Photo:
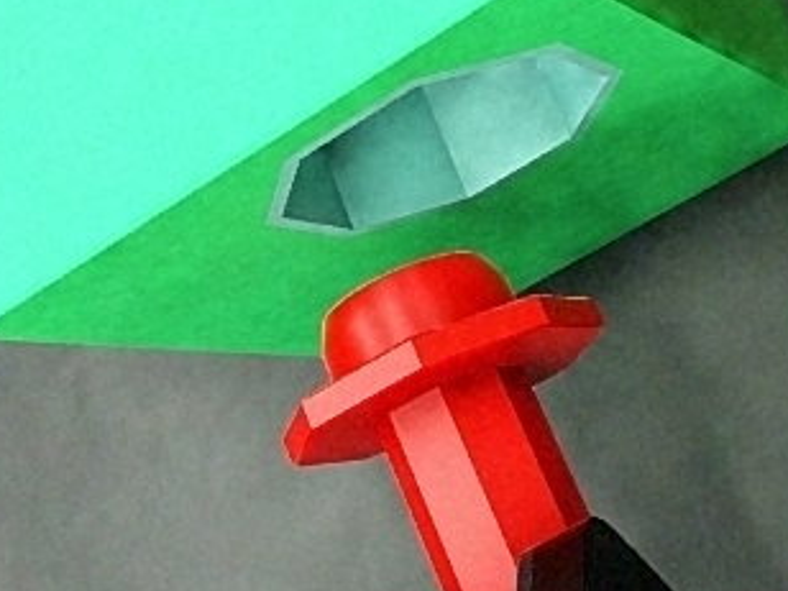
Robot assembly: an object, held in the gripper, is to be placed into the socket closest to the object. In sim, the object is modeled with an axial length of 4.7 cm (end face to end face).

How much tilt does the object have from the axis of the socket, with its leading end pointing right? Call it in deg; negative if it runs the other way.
-1.7
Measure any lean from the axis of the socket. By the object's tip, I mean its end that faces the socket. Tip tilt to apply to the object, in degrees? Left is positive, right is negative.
-1.7°
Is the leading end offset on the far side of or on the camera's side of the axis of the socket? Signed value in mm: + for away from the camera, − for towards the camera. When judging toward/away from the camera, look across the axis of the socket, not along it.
3
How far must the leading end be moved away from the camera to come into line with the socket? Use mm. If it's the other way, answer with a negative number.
-3
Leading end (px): [403, 290]
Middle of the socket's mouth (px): [443, 148]
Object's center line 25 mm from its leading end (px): [516, 552]
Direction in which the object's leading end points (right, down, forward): [-0.38, -0.86, 0.34]
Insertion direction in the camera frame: [-0.35, -0.86, 0.37]
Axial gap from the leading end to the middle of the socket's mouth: 10 mm
